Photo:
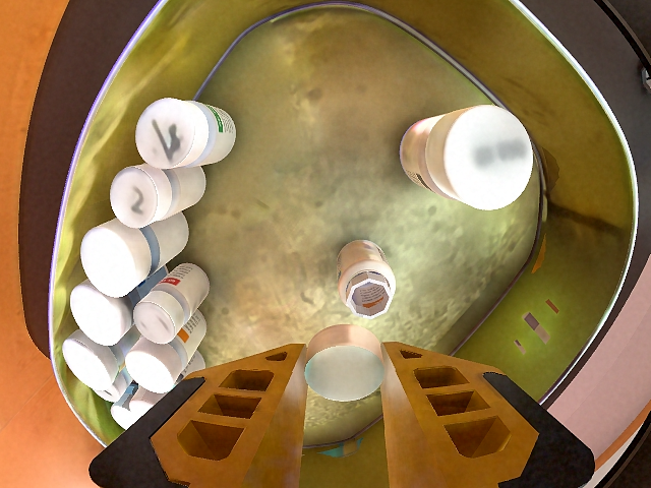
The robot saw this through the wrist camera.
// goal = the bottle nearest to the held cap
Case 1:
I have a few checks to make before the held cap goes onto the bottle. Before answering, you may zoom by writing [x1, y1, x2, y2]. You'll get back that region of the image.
[250, 260, 420, 430]
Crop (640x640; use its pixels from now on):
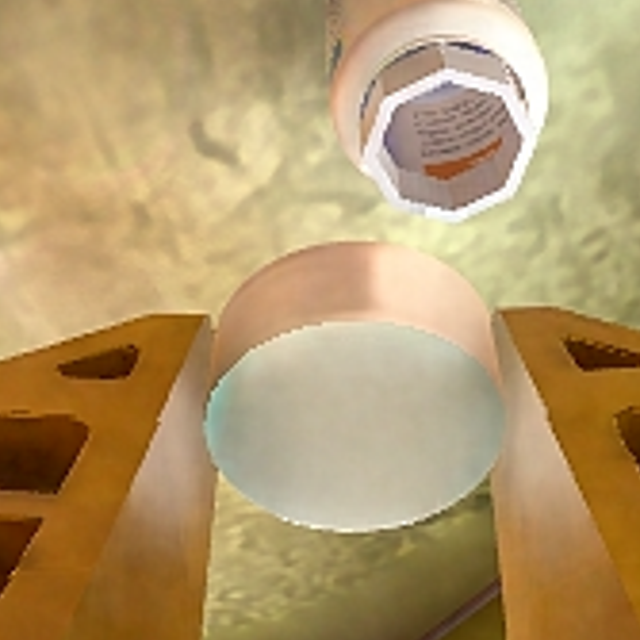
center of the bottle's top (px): (452,149)
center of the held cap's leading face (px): (354,350)
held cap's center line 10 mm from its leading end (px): (355,430)
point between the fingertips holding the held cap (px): (353,361)
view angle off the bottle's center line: 29°
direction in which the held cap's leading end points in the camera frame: [0.04, -0.34, 0.94]
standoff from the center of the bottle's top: 29.5 mm
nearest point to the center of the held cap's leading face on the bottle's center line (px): (490,312)
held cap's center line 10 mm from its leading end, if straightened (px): (359,426)
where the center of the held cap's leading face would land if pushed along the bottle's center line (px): (344,181)
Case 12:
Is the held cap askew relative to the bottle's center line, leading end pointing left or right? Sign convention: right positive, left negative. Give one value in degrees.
+2
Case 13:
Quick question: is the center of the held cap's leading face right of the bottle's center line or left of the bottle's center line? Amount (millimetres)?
11.9 mm left
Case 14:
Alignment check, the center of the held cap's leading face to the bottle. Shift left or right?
right
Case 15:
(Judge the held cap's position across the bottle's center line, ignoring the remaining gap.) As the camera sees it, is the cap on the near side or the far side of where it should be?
the far side
